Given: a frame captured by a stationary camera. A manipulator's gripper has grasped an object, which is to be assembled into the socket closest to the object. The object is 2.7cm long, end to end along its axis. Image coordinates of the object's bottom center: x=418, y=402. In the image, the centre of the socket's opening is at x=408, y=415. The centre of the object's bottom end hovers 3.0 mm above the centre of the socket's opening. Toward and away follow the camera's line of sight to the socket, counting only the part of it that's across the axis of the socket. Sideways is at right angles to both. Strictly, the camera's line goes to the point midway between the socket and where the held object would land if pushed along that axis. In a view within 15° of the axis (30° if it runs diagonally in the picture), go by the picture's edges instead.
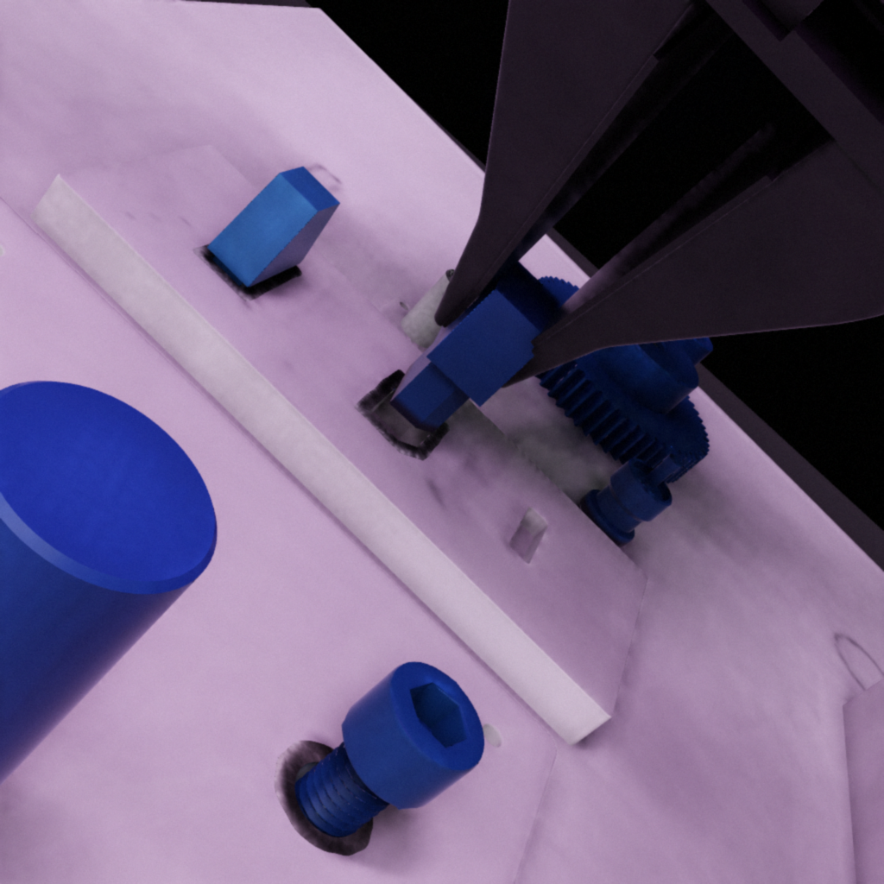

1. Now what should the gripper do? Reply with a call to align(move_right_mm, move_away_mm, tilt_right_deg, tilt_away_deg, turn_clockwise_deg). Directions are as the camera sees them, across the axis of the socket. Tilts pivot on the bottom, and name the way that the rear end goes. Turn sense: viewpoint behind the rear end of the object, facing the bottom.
align(0.3, -0.5, -1, -2, 0)
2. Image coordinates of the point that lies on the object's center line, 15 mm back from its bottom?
x=479, y=343
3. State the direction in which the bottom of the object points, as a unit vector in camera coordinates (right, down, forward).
[-0.67, 0.62, 0.40]
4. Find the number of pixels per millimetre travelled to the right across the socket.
5.9
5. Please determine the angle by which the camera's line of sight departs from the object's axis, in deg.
67
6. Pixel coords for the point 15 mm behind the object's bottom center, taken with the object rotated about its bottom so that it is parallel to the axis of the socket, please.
x=477, y=342
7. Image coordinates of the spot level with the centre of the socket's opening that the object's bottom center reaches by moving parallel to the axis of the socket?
x=407, y=413
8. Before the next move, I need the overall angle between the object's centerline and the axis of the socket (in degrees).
2
